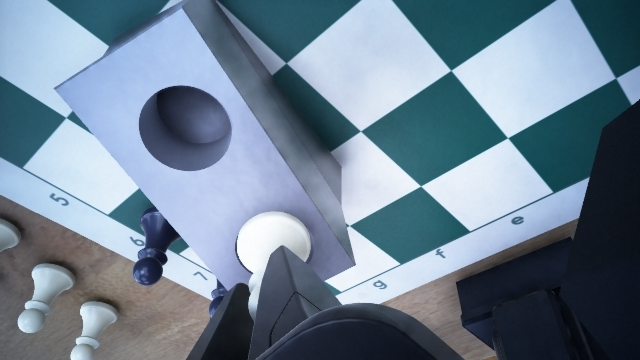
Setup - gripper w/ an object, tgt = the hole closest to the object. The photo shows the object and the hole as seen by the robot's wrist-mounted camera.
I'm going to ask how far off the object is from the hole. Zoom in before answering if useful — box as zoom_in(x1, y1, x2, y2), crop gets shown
zoom_in(180, 140, 340, 300)
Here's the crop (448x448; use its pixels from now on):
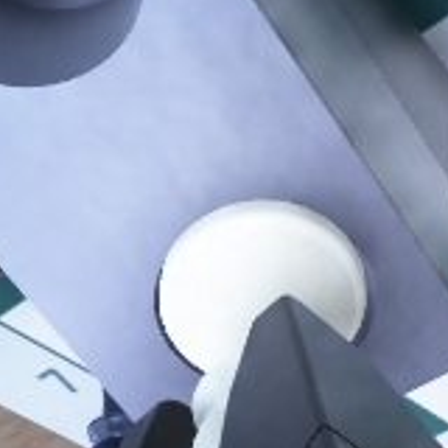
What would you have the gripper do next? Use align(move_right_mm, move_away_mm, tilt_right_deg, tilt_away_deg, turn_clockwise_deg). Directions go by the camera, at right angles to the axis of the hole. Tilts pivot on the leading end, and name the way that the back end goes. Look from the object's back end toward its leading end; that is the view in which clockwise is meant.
align(0.2, 2.4, 0, 0, 0)
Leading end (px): (263, 283)
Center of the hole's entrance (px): (265, 302)
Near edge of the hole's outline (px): (266, 206)
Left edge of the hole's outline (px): (153, 303)
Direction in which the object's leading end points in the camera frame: [-0.08, -0.44, 0.90]
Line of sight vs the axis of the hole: 34°
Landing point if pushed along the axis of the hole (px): (263, 283)
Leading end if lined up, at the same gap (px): (265, 302)
